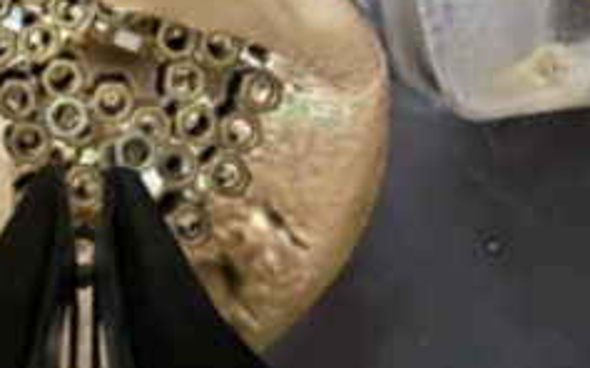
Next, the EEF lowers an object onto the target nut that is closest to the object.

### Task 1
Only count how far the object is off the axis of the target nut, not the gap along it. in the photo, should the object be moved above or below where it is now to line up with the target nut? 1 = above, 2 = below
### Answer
1
